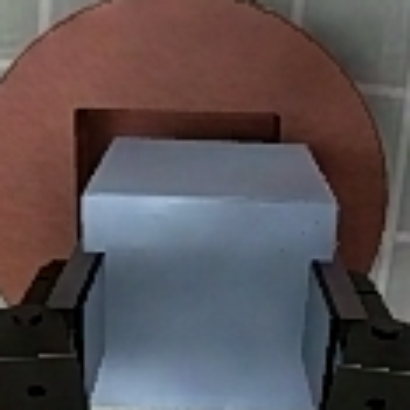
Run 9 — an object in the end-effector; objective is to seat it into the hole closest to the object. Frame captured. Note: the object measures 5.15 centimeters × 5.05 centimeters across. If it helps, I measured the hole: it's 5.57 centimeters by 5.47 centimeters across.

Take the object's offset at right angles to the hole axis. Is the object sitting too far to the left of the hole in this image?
No
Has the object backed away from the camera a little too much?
Yes
